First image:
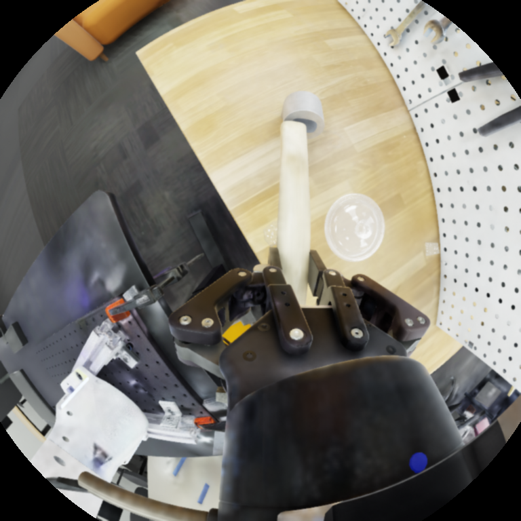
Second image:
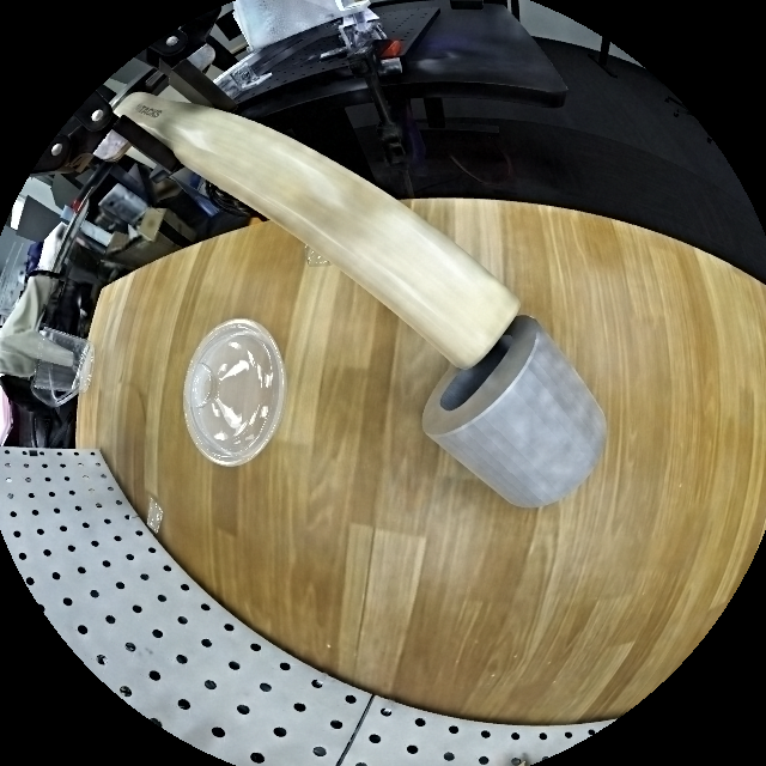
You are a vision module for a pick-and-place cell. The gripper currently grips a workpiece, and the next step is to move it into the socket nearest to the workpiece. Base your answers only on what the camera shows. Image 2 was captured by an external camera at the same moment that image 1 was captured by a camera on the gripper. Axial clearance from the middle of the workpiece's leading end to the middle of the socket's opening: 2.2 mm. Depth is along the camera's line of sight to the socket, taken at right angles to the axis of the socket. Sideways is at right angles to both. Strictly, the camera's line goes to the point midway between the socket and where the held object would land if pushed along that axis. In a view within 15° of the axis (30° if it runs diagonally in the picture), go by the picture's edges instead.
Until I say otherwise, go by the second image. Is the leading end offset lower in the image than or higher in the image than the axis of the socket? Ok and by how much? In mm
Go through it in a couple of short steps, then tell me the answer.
Leading end at [491, 336], socket at [475, 370]
Gap along the axis ≈ 2.2 mm
Pushed straight in, it lands at [495, 341]
Its miss has a component of 35.4 px up in the image
Scale that way ≈ 3.4 px/mm
Offset = 35.4 / 3.4 = 10.4 mm
Answer: 10.4 mm higher
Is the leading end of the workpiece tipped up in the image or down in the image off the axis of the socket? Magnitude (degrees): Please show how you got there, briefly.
Leading end at [491, 336]
50 mm back along its center line: [359, 228]
If it were straight, that would be at [361, 221]
The difference has a component of 6.3 px down in the image
At about 3.39 px/mm, that's 6.3 / 3.39 = 1.9 mm
Its tail end leans asin(1.9 / 50) = 2° that way, so its leading end points up in the image
Answer: 2 degrees up
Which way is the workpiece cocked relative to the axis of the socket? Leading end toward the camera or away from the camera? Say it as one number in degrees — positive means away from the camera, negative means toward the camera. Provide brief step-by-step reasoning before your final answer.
Leading end at [491, 336]
50 mm back along its center line: [359, 228]
If it were straight, that would be at [361, 221]
The difference has a component of 2.3 px away from the camera
At about 0.95 px/mm, that's 2.3 / 0.95 = 2.4 mm
Its tail end leans asin(2.4 / 50) = 3° that way, so its leading end points toward the camera
Answer: -3
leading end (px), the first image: [293, 126]
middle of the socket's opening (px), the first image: [303, 125]
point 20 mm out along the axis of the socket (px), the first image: [304, 138]
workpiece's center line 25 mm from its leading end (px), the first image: [293, 143]
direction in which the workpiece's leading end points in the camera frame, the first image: [0.06, -0.99, 0.15]
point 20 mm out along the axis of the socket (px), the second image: [423, 322]
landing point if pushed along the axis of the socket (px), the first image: [293, 125]
